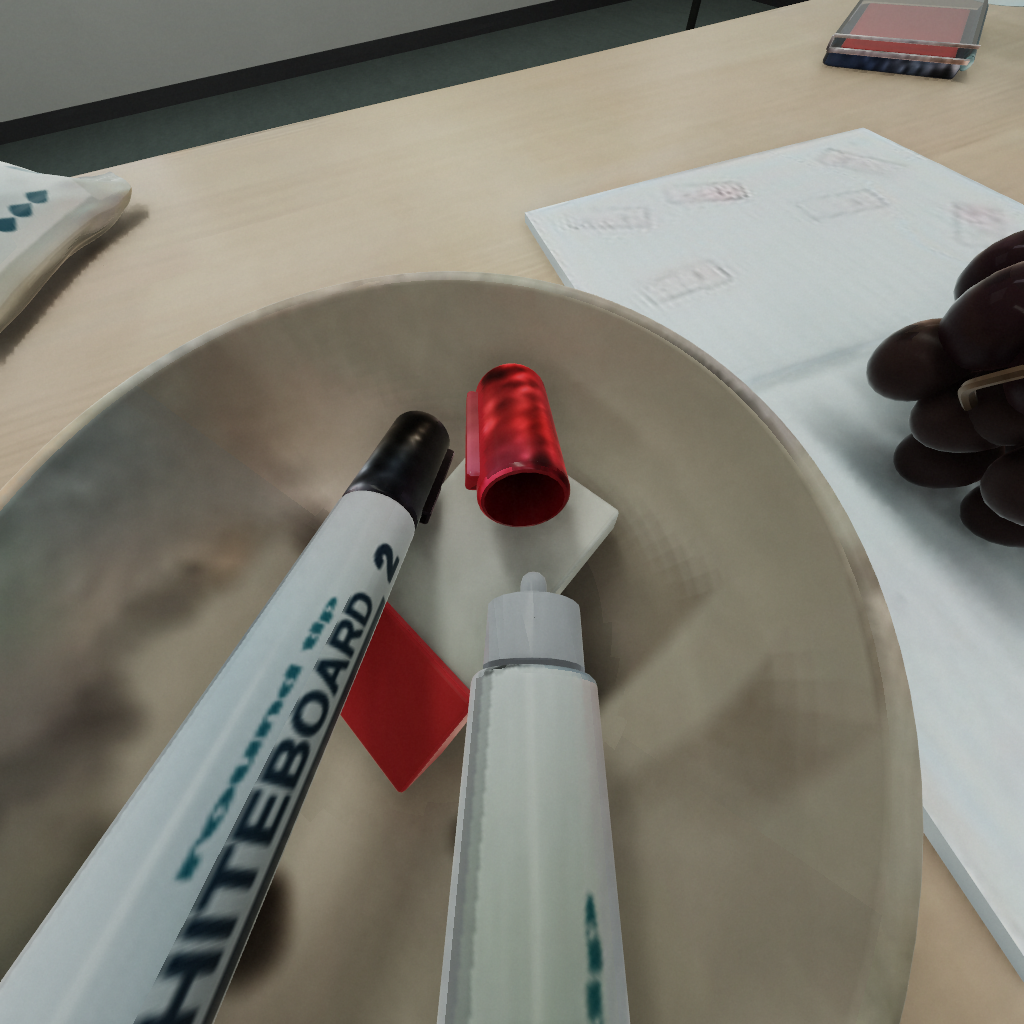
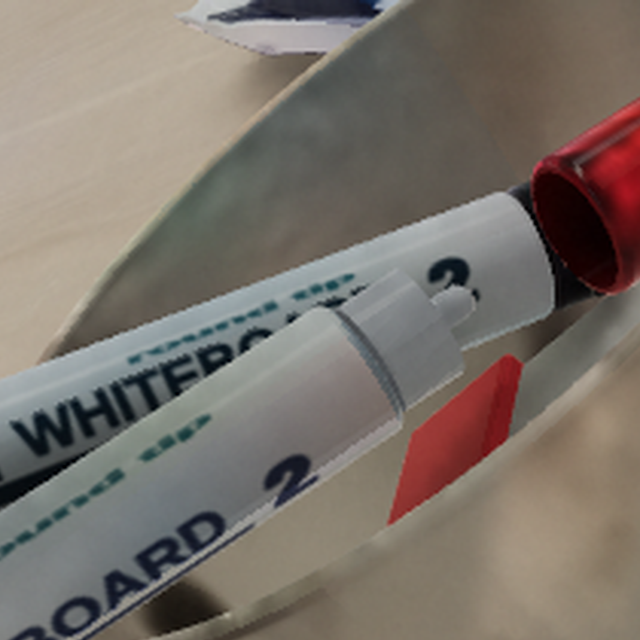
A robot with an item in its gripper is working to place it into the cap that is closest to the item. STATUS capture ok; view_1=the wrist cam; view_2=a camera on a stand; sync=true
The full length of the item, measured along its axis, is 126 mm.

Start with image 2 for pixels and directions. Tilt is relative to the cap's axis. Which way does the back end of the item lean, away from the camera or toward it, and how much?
Away from the camera, 7 degrees.
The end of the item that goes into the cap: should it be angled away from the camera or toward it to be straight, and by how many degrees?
Away from the camera, 7°
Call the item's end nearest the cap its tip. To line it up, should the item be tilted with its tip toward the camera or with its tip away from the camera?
Tilt it 7° with its tip away from the camera.
